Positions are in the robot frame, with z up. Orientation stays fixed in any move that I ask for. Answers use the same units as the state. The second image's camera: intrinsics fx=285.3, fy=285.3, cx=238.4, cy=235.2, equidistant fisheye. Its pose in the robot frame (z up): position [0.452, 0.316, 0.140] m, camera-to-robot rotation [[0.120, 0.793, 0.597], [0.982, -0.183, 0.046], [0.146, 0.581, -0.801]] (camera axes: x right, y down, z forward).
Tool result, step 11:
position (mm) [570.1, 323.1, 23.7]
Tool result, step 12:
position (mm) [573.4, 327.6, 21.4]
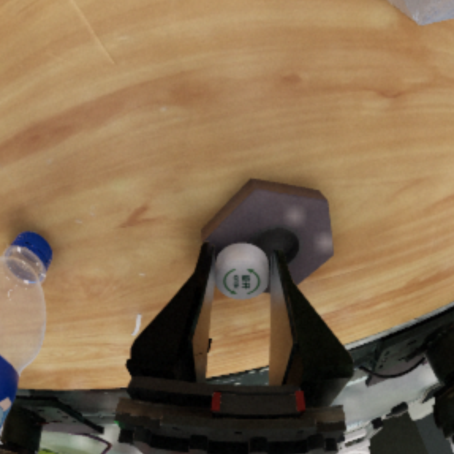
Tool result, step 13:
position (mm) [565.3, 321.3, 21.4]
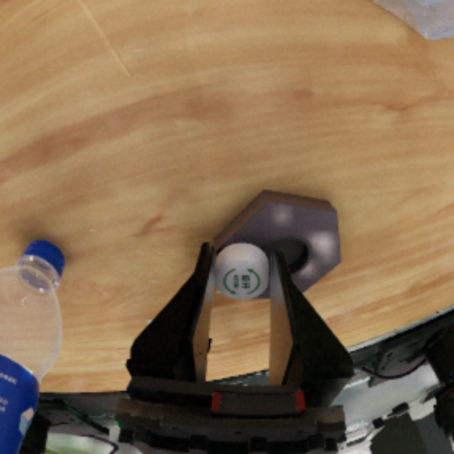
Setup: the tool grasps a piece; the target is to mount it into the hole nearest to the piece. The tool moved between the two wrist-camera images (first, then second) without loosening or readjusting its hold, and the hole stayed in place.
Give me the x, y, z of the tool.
[565.3, 321.3, 21.4]

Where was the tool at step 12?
[573.4, 327.6, 21.4]
